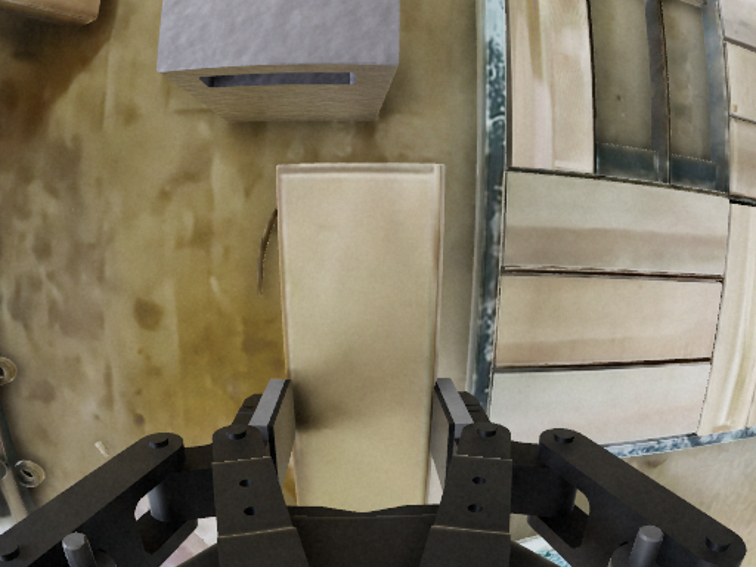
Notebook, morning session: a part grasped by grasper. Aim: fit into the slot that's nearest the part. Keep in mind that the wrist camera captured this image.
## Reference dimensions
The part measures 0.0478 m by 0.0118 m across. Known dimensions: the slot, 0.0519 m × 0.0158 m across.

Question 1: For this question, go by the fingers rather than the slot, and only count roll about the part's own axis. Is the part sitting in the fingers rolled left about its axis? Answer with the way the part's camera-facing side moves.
Yes
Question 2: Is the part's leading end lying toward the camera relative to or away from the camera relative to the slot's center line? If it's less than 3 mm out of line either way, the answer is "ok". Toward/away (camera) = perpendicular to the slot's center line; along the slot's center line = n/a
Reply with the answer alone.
Toward
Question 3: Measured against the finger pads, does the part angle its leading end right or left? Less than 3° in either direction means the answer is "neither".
neither
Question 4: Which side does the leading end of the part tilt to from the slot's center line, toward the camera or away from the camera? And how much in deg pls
5.5° toward
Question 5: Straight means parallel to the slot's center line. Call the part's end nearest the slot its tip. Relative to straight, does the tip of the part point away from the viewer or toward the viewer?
toward
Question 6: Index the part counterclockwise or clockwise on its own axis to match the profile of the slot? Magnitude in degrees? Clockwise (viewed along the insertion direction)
18.3° clockwise
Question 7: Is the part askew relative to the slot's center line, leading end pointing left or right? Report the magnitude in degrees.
1.7° left
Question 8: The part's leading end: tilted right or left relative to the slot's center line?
Left
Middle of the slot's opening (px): [278, 79]
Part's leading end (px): [359, 162]
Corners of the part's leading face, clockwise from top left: [274, 164], [290, 163], [445, 163], [440, 164]
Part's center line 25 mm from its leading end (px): [359, 248]
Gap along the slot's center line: 31.0 mm
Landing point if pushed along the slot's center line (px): [361, 59]
